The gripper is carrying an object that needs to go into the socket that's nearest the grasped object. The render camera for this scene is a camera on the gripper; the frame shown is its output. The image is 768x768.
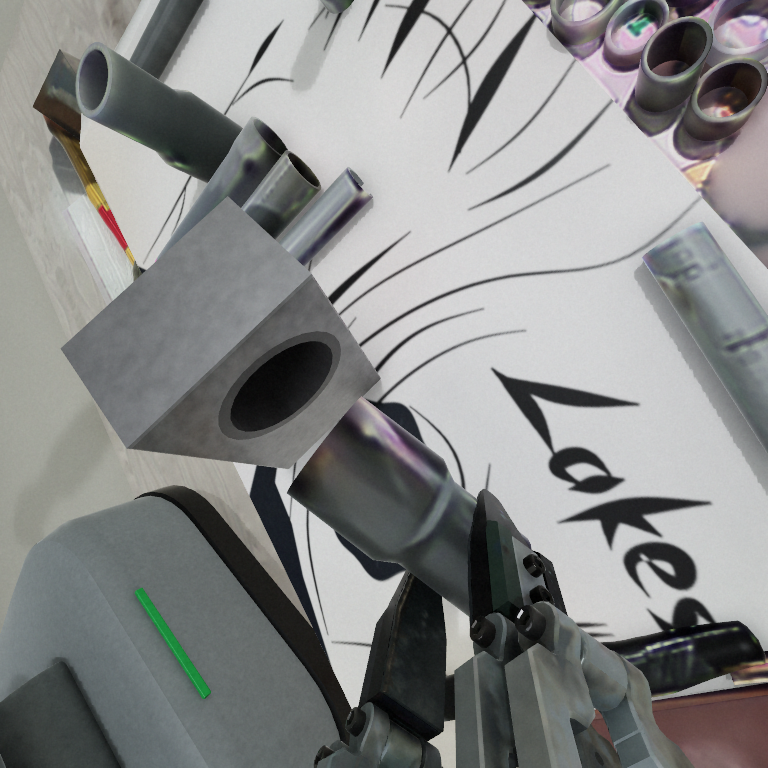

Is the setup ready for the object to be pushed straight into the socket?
Not yet. Swing the object's tail end 10.4° left and 14.7° closer to the camera, pivoting on its leading end. Shift the object 2.5 mm right. Then slide it straight in.

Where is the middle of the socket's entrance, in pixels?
x=285, y=388

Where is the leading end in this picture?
x=325, y=443

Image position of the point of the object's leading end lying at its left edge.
x=287, y=493

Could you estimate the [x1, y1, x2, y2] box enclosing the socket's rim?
[230, 341, 332, 431]

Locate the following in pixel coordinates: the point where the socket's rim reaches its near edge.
x=264, y=363

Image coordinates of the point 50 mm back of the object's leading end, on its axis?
x=435, y=527

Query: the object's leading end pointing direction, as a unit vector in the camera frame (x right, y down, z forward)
[-0.80, -0.60, 0.03]

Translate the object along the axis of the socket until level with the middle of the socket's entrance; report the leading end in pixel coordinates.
x=280, y=392

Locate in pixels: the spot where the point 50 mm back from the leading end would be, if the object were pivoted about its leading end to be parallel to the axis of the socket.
x=423, y=553

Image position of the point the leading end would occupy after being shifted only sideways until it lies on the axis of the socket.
x=331, y=438

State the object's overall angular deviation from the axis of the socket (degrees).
17.9°
